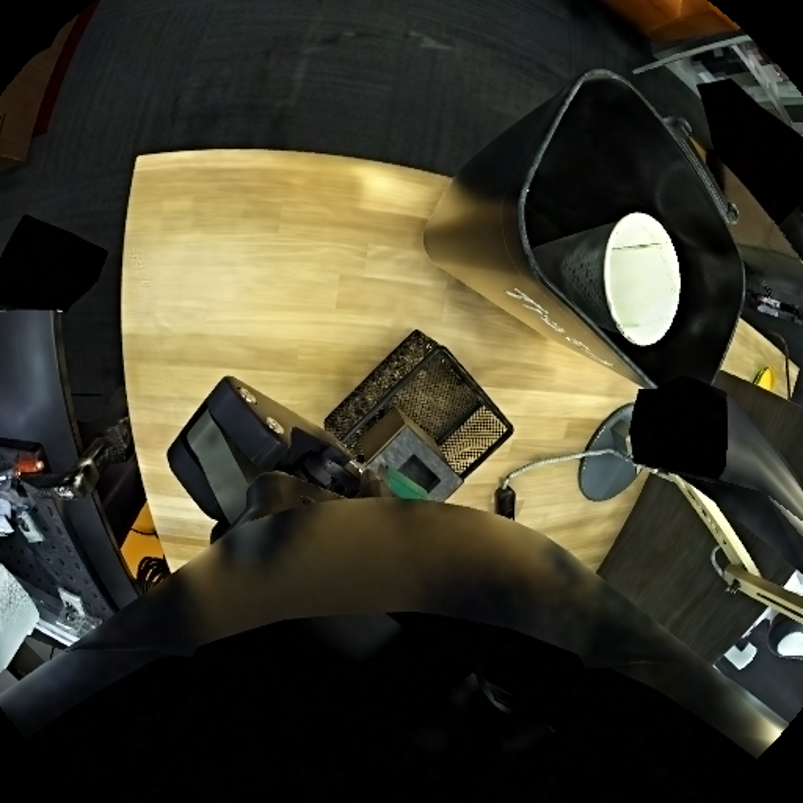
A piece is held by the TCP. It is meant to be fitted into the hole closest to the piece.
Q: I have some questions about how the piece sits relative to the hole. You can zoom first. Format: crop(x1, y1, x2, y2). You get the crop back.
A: crop(270, 390, 450, 570)
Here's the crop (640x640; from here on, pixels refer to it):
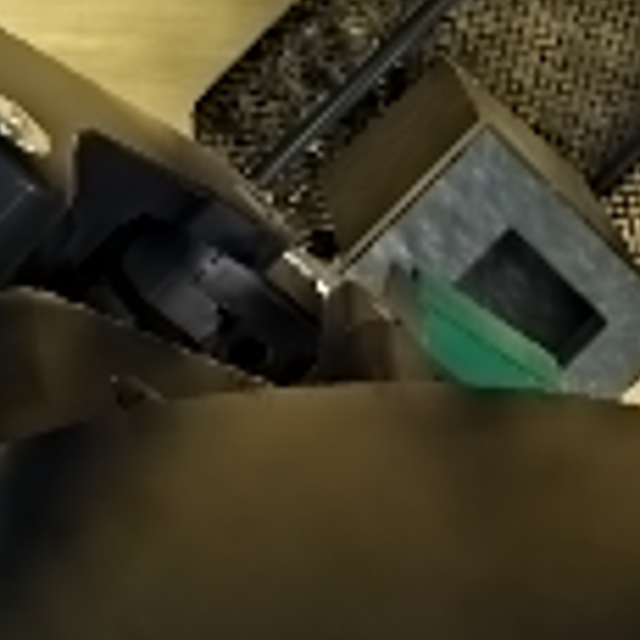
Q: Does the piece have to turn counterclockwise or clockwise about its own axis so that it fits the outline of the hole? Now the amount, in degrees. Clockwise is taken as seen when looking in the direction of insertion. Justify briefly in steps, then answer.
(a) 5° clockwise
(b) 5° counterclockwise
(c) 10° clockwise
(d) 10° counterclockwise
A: Across its leading end, its midline runs from [369, 330] to [508, 423]
Matched to the hole, that would run from [378, 319] to [499, 434]
So it's rolled about 10° counterclockwise
So: c
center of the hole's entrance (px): [511, 324]
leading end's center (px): [439, 378]
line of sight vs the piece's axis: 14°
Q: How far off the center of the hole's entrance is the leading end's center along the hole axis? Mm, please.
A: Hard to tell when looking along the axis: roughly 44 to 69 mm. A look from the side would settle it.
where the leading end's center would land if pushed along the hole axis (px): [438, 311]
